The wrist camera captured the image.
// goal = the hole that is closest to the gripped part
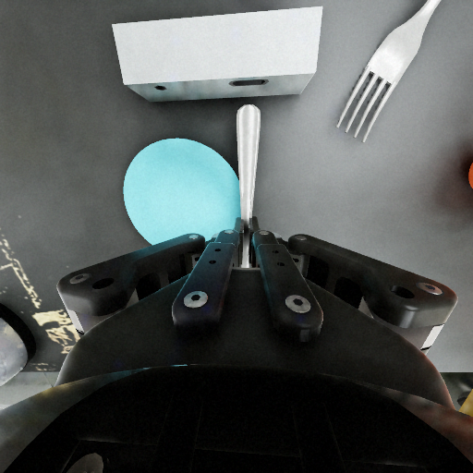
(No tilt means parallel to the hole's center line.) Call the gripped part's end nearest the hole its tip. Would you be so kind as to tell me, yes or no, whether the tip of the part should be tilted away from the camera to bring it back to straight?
No

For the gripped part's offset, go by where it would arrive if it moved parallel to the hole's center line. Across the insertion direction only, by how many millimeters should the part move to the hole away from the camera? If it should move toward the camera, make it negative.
-3.3 mm
